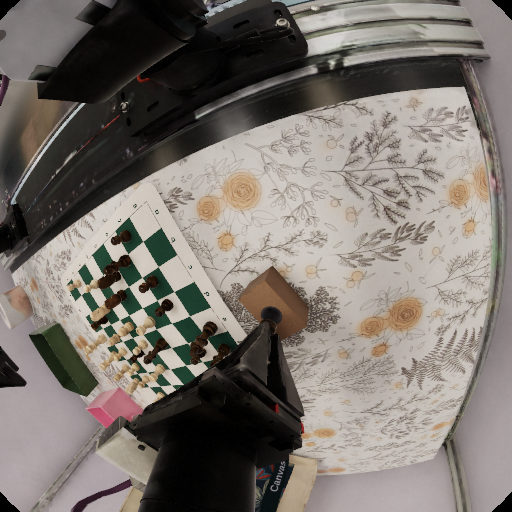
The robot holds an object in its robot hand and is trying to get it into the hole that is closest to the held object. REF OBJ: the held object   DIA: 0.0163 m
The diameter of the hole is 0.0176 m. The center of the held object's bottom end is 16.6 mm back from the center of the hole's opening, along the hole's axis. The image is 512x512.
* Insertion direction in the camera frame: [0.25, -0.33, 0.91]
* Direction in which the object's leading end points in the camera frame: [0.21, -0.37, 0.90]
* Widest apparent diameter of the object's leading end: 18 px
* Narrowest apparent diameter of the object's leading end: 14 px
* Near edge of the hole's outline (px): (274, 308)
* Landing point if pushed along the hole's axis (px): (271, 315)
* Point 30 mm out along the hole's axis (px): (264, 334)
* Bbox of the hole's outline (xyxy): [262, 308, 280, 323]
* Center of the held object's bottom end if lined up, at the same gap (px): (267, 325)
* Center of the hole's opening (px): (271, 315)
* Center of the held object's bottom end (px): (267, 325)
